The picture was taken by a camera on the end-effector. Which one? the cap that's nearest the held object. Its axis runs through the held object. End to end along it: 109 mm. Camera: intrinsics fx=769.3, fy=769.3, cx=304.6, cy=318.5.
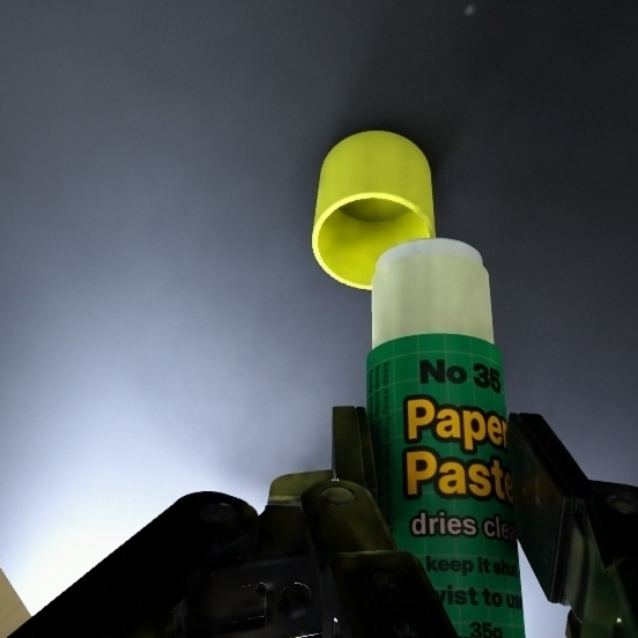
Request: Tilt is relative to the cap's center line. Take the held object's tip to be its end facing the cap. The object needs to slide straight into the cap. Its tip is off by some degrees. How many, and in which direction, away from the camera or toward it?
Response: 21 degrees, toward the camera.
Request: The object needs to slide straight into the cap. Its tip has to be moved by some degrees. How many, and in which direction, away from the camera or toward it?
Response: 21 degrees, away from the camera.
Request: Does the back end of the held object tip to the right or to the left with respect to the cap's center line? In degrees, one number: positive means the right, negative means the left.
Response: 1
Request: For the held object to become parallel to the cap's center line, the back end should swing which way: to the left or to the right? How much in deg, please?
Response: left, 1°
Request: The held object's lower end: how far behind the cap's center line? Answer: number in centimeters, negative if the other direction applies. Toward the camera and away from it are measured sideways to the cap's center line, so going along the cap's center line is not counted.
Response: -0.05
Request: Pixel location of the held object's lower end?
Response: (428, 262)
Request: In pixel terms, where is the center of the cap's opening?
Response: (373, 244)
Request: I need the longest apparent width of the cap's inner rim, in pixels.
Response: 113 px
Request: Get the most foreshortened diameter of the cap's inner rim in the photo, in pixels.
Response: 86 px
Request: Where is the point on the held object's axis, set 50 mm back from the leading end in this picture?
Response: (438, 472)
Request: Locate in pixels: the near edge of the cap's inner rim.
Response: (371, 197)
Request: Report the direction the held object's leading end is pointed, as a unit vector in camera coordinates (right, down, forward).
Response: [0.03, -0.91, 0.41]
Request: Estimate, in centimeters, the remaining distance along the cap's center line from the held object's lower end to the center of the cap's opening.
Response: 0.82 cm
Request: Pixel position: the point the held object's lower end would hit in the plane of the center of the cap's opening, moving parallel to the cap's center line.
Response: (427, 240)
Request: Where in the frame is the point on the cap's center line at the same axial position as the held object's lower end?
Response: (372, 265)
